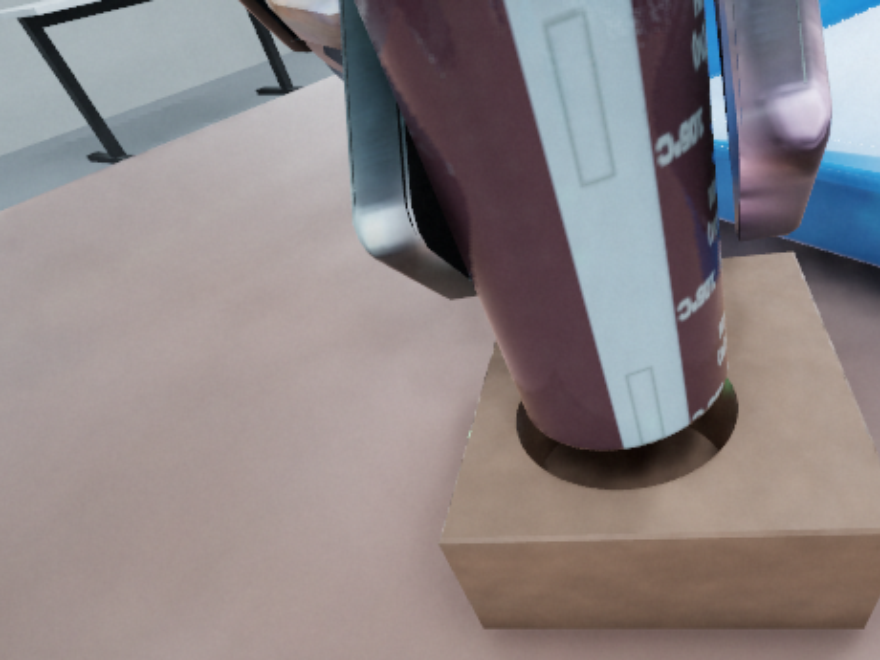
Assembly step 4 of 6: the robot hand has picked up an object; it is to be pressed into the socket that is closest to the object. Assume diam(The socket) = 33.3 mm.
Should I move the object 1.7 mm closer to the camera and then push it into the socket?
No. Tilt the object's top 6° right, pivoting on its lower end. Then make that move, and guide it straight in.

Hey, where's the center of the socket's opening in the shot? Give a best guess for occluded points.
[624, 405]

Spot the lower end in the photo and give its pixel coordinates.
[623, 379]

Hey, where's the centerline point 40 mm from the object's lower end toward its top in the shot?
[549, 69]

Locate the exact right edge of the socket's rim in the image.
[736, 394]

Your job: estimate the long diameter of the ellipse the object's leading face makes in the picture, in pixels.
206 px

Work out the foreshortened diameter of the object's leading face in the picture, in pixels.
129 px

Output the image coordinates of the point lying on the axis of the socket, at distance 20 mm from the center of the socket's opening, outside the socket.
[612, 286]

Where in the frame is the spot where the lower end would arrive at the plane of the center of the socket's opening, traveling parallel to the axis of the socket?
[625, 398]

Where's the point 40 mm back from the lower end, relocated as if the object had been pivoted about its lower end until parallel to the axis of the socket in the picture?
[594, 58]

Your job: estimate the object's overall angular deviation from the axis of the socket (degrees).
6°
